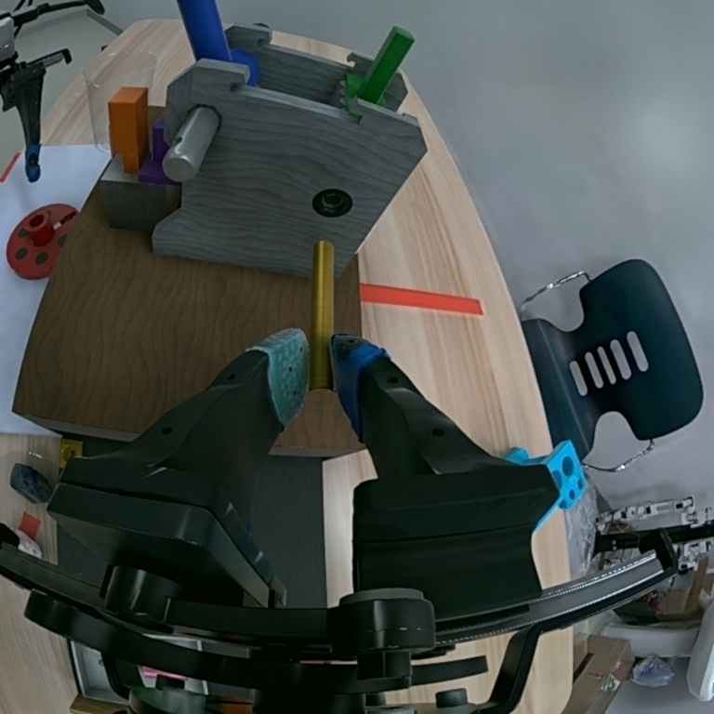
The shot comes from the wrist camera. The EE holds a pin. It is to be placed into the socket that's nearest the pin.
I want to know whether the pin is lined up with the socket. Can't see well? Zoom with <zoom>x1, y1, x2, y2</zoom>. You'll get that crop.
<zoom>290, 170, 440, 320</zoom>
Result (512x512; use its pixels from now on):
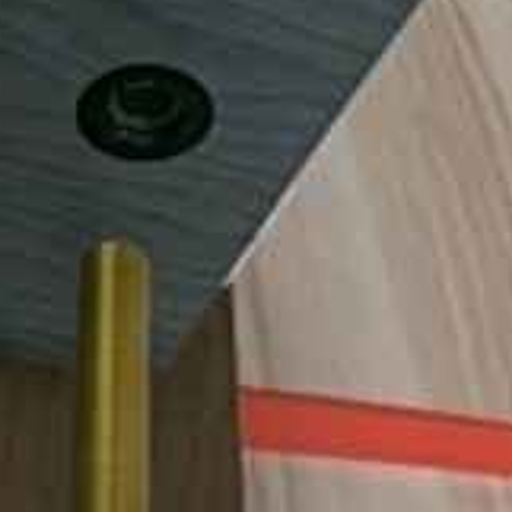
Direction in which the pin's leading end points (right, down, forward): [-0.03, -0.93, 0.38]
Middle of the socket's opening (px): (145, 114)
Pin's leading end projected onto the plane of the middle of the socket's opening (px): (121, 112)

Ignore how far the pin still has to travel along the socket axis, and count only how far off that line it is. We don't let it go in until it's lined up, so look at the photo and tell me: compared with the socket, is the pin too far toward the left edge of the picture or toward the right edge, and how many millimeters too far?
Toward the left edge, 3 mm

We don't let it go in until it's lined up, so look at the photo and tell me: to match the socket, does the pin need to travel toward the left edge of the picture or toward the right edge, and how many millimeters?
Toward the right edge, 3 mm
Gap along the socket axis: 26 mm
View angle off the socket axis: 43°

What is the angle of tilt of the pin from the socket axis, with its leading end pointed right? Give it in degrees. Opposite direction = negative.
-1
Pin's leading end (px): (113, 261)

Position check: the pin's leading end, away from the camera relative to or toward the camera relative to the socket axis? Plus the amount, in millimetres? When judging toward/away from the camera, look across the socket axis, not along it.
0 mm
